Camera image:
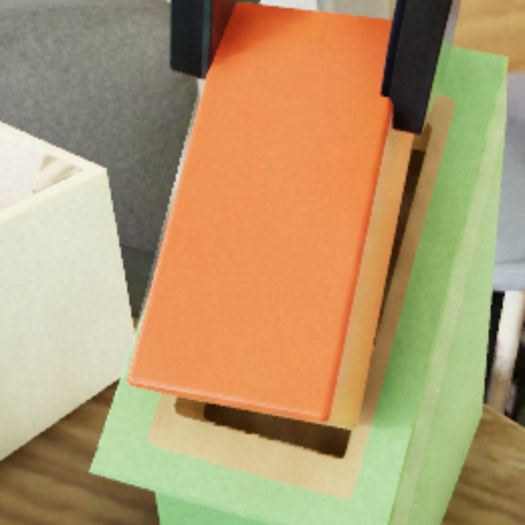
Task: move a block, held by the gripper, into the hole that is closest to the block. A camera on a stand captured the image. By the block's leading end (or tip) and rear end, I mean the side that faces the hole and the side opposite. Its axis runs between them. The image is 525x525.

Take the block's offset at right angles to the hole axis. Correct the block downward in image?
Yes
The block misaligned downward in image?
No
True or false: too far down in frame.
False
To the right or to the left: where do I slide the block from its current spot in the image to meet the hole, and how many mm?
To the left, 0.9 mm
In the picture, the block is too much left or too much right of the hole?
Too much right
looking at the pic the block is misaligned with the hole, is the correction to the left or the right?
to the left
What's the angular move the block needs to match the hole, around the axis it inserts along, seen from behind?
4 degrees clockwise
